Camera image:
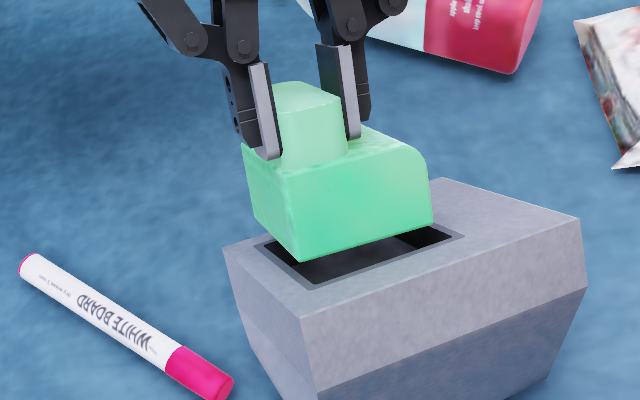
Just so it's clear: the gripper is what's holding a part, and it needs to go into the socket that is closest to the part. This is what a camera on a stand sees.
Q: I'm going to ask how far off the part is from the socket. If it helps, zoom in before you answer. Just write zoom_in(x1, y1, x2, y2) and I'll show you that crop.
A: zoom_in(210, 0, 530, 320)
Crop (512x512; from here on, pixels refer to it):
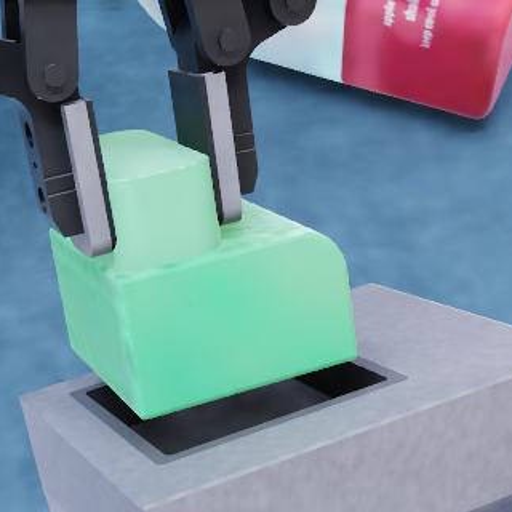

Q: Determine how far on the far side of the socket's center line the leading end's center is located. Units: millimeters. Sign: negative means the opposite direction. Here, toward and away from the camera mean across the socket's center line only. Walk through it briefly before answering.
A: Leading end at (206, 354), socket at (227, 386)
Gap along the axis ≈ 9.5 mm
Pushed straight in, it lands at (213, 386)
Its miss has a component of 2.1 px further from the camera
Scale that way ≈ 1.17 px/mm
Offset = 2.1 / 1.17 = 1.8 mm
Answer: 1.8

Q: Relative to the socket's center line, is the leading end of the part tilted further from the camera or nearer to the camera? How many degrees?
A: further, 3 degrees

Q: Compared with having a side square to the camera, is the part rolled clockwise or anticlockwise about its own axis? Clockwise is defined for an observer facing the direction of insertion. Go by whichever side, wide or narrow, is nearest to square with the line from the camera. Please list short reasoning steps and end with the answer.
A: Across its leading end, its midline runs from (103, 383) to (305, 326)
Square to the camera, that would run from (98, 371) to (315, 337)
So it's rolled about 19° anticlockwise
Answer: anticlockwise

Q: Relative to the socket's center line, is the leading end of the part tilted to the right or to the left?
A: left

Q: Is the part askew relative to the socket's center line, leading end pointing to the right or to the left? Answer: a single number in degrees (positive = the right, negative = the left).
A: -3

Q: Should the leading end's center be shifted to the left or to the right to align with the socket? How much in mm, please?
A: right, 3.8 mm

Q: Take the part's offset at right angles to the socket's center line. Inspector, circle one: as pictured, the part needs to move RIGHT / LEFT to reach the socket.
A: Right

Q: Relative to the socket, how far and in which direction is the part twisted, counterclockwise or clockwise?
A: It's twisted 2° clockwise.

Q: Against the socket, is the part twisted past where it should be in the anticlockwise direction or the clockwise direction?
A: clockwise

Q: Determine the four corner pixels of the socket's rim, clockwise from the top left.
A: (83, 392), (276, 329), (390, 378), (167, 456)

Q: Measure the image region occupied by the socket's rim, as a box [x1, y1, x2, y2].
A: [83, 329, 390, 456]

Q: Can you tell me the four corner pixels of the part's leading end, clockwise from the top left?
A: (70, 349), (259, 298), (360, 359), (142, 423)

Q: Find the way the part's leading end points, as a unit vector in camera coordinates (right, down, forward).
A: [0.15, 0.93, 0.32]

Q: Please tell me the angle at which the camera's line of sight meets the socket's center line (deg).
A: 71 degrees

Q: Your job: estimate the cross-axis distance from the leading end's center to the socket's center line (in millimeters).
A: 4.2 mm
